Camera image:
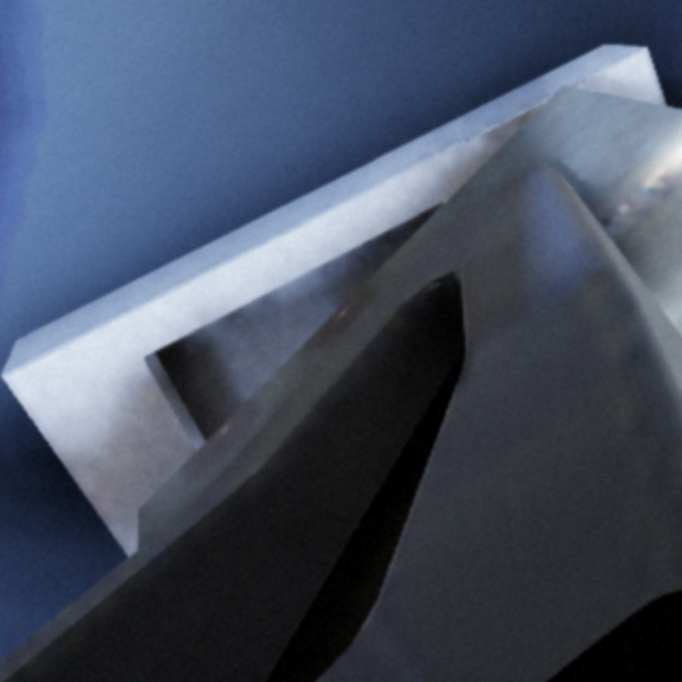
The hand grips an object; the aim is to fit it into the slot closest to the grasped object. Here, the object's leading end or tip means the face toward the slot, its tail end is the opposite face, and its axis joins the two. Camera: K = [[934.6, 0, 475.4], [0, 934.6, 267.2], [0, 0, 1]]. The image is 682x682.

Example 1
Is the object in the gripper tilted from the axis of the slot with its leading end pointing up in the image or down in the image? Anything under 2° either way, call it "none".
none
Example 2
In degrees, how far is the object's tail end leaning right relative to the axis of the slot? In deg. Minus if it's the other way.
0
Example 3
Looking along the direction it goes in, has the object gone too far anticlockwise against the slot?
Yes
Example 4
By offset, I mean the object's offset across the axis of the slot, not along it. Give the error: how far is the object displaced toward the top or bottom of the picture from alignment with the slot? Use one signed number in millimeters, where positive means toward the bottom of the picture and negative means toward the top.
-3.2 mm
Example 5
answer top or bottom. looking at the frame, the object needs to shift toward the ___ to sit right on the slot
bottom
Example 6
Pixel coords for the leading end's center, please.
(412, 353)
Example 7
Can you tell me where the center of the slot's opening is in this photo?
(395, 309)
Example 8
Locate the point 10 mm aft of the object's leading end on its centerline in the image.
(436, 388)
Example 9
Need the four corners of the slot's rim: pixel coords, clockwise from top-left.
(137, 360), (569, 136), (619, 264), (217, 486)
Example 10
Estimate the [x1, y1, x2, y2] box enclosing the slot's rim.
[137, 136, 619, 486]
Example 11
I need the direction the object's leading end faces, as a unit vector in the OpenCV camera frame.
[-0.31, -0.26, 0.92]
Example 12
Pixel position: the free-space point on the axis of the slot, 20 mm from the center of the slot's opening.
(435, 357)
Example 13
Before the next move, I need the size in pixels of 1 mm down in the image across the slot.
6.9
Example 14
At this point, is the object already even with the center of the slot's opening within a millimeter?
no
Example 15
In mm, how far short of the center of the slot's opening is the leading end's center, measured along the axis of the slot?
26.4 mm
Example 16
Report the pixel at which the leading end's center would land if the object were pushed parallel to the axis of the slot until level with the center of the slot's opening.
(364, 289)
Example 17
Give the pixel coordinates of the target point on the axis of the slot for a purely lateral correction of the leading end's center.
(450, 376)
